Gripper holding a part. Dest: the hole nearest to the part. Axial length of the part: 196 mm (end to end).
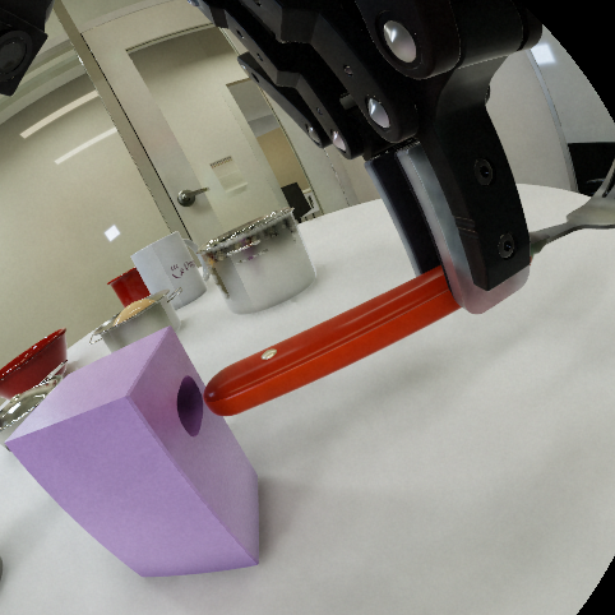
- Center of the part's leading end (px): (206, 399)
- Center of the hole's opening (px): (191, 404)
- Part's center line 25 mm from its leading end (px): (296, 362)
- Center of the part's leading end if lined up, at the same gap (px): (199, 401)
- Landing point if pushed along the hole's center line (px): (198, 402)
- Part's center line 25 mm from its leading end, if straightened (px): (297, 364)
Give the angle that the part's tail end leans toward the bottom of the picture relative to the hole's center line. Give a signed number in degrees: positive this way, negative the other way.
-1
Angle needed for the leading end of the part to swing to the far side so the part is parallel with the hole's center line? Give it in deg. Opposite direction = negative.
-4
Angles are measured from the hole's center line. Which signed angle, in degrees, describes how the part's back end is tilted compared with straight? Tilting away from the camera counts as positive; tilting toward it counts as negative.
-4°
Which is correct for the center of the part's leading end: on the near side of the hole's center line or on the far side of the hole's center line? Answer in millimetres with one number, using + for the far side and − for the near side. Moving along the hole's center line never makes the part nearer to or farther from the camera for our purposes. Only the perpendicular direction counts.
5
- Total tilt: 4 degrees
